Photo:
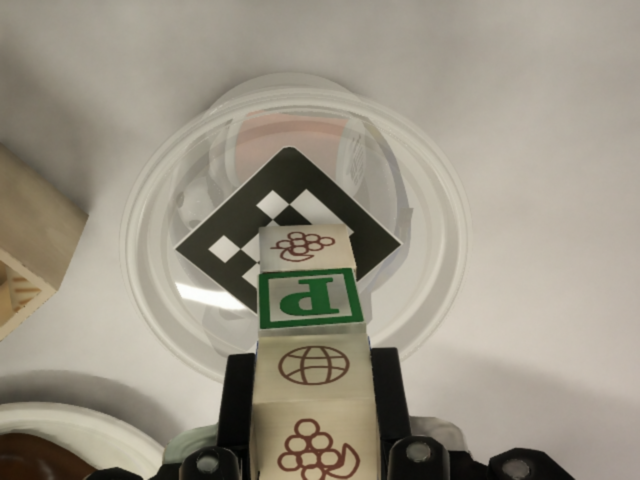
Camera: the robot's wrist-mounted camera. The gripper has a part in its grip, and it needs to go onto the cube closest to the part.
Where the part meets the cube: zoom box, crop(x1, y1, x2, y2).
crop(190, 210, 460, 480)
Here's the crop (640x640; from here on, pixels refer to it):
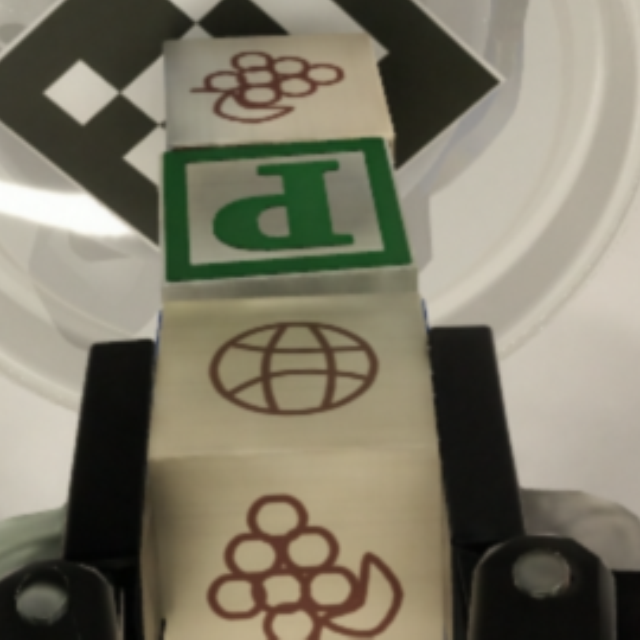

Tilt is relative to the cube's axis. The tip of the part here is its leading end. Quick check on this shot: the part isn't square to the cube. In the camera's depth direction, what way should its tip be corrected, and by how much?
Toward the camera, 5.5°

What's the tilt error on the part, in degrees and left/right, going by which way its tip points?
3.2° right

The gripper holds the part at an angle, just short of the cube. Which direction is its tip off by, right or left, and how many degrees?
Right, 3.2 degrees

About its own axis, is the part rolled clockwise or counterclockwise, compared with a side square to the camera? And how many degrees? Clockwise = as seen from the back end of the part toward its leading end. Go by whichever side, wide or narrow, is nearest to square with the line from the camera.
counterclockwise, 0.9 deg

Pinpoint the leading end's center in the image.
(296, 405)

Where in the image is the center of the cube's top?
(294, 377)

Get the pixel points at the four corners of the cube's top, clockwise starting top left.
(158, 283), (420, 264), (420, 464), (176, 484)

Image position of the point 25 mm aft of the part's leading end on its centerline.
(299, 545)

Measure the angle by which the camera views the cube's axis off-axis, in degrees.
38.8 deg

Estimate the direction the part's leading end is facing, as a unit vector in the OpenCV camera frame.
[-0.02, -0.40, 0.92]

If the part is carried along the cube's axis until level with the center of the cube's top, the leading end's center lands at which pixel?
(293, 377)
